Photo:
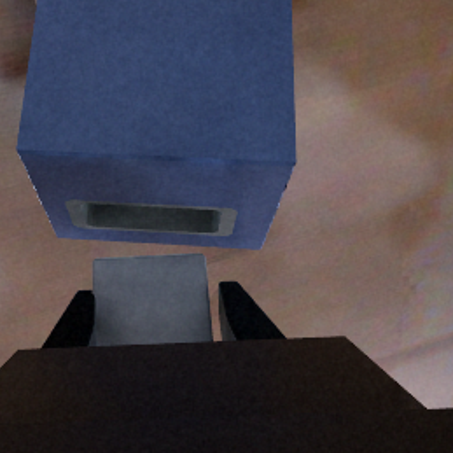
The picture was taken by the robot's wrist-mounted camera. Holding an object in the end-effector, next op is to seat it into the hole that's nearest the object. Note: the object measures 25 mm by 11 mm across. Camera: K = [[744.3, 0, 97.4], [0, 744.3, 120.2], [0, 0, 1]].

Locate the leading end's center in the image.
x=148, y=260
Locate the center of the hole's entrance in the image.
x=150, y=218
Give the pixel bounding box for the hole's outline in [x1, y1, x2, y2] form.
[79, 202, 222, 233]
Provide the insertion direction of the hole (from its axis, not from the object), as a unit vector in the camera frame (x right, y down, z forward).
[0.08, -0.90, 0.43]
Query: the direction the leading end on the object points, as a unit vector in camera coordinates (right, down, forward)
[-0.03, -0.91, 0.41]
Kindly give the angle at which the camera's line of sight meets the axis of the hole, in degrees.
71.9
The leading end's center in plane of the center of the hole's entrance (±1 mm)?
No
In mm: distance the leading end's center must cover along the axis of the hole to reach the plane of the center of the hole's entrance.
8.1 mm
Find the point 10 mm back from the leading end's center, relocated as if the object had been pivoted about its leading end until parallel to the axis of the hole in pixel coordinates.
x=145, y=304
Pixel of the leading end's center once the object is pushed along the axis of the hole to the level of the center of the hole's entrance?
x=150, y=225
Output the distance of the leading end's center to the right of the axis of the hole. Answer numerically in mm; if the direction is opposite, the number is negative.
0.0
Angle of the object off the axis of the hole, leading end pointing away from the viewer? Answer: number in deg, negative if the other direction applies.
-1.5
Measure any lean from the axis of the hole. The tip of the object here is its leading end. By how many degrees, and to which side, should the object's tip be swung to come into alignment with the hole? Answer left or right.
6.6 degrees, right
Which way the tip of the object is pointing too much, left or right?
It points too much to the left.
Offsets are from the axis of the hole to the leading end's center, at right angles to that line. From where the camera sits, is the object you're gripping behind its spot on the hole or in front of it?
Behind
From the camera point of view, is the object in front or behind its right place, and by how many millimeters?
Behind, 5.1 mm
